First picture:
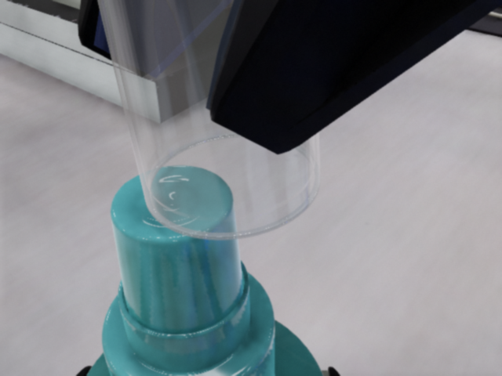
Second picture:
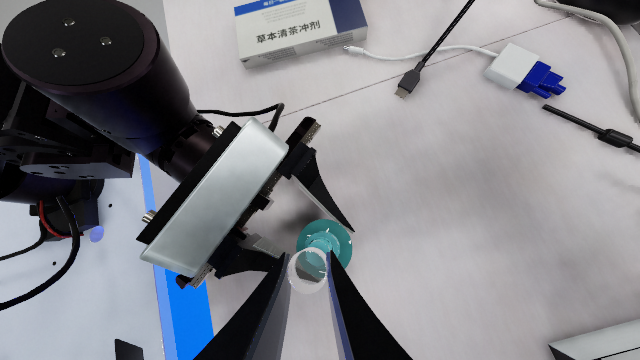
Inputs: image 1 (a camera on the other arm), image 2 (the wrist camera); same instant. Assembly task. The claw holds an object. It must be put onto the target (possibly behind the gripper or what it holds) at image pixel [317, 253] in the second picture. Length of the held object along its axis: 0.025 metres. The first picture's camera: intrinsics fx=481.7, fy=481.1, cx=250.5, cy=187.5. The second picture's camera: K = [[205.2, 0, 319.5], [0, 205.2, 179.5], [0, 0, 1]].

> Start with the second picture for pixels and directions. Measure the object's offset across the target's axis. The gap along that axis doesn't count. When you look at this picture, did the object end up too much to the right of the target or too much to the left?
left

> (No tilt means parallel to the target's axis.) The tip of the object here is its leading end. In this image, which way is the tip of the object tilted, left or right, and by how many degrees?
Left, 3.5 degrees

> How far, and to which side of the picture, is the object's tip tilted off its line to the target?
3.5° to the left

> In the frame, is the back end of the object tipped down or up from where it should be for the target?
up

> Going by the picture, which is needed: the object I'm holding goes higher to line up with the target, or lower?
higher
